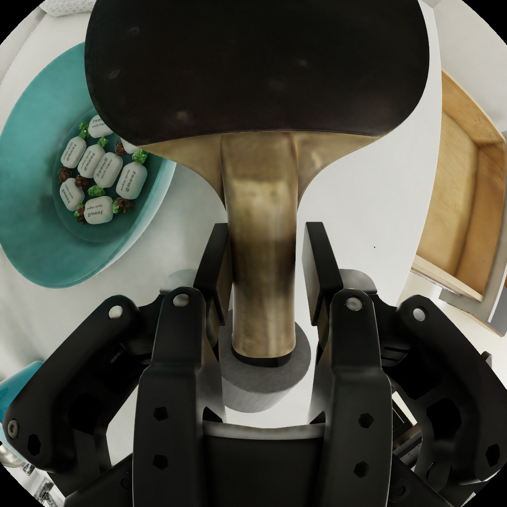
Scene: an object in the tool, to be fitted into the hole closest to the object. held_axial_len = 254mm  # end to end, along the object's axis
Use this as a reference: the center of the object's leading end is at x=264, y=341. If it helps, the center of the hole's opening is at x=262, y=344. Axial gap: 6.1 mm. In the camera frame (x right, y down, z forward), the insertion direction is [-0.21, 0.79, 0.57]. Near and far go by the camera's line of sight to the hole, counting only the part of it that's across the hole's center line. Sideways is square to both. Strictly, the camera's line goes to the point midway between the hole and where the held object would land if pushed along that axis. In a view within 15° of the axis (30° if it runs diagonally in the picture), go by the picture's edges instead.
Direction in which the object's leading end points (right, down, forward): [0.04, 0.91, 0.41]
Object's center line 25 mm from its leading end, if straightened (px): x=277, y=312
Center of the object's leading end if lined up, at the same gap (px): x=264, y=338
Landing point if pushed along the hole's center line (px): x=261, y=346
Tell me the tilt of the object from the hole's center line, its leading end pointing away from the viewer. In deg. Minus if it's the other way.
-5
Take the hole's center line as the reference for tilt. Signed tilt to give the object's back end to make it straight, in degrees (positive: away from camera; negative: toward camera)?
-5°
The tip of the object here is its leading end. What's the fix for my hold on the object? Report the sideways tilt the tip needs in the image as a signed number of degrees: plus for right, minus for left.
-17°
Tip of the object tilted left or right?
Right
